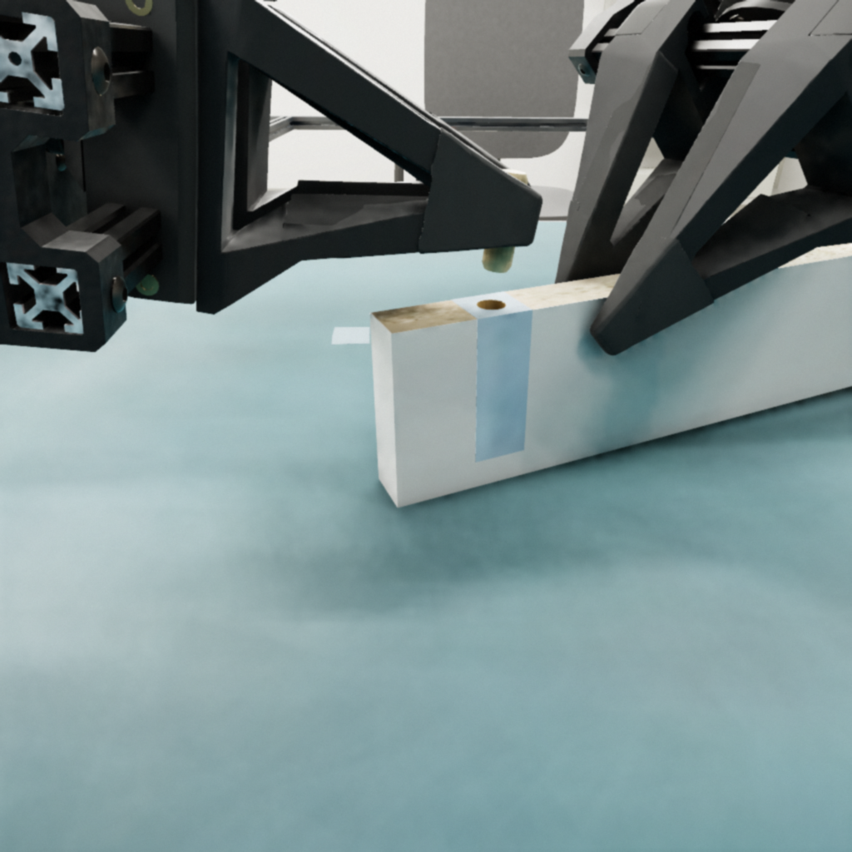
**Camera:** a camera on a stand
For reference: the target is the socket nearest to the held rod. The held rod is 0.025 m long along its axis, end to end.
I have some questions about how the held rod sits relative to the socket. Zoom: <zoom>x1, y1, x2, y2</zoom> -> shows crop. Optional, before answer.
<zoom>370, 130, 590, 350</zoom>
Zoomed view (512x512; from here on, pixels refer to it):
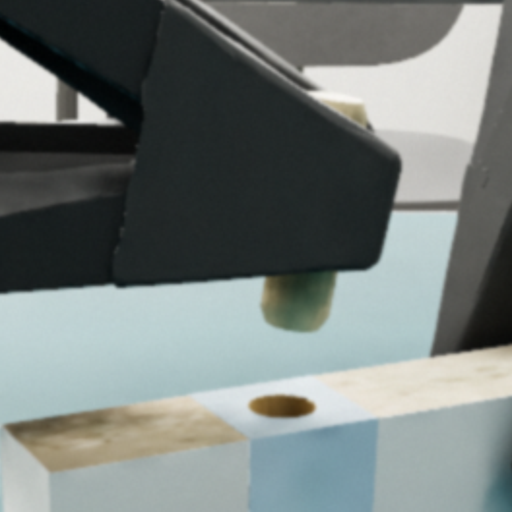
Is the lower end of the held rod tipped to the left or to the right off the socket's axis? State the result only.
Left
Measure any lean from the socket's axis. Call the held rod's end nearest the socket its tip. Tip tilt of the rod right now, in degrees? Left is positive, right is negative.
+7.0°
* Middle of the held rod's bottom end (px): (292, 323)
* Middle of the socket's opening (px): (282, 406)
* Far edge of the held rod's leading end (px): (292, 314)
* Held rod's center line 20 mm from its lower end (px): (325, 143)
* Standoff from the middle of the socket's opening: 0.0097 m
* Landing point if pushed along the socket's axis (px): (287, 404)
